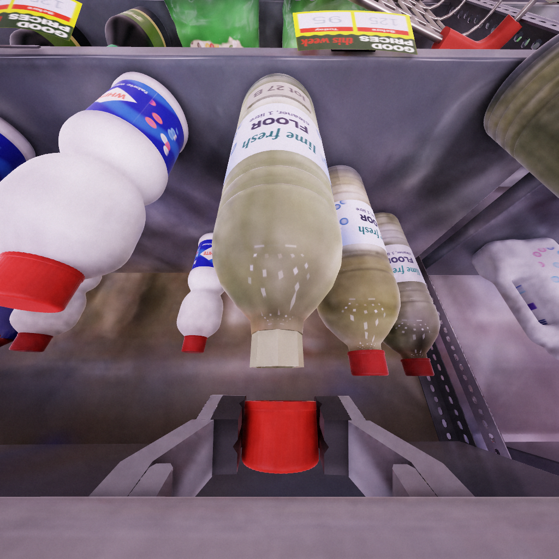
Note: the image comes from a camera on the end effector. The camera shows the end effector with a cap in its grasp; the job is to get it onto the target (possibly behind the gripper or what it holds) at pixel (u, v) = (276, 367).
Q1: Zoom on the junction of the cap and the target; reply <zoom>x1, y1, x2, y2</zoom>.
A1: <zoom>220, 350, 380, 510</zoom>
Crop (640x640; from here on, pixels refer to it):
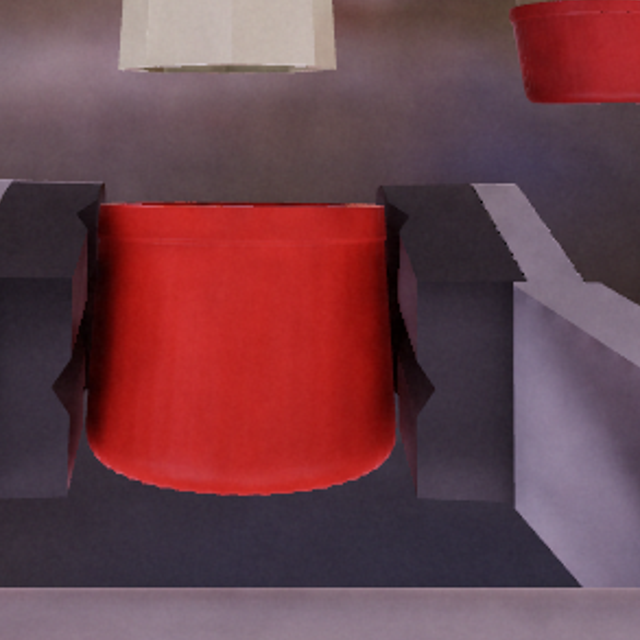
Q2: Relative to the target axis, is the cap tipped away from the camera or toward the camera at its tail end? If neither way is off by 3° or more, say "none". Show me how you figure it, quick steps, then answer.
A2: If it were straight, the cap would be seen about 95° from end-on
It's seen about 91° from end-on
Its tail end leans 95 - 91 = 4° toward the camera, so its leading end points away from the camera
Answer: Toward
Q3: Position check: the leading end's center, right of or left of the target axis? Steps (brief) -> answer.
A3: Leading end at (241, 204), target at (226, 69)
Gap along the axis ≈ 13.1 mm
Pushed straight on, it lands at (240, 69)
Its miss has a component of 14.2 px right
Scale that way ≈ 8.53 px/mm
Offset = 14.2 / 8.53 = 1.7 mm
Answer: Right
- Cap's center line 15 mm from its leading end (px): (241, 390)
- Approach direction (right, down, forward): [0.00, -0.88, 0.48]
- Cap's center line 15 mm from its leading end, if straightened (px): (242, 386)
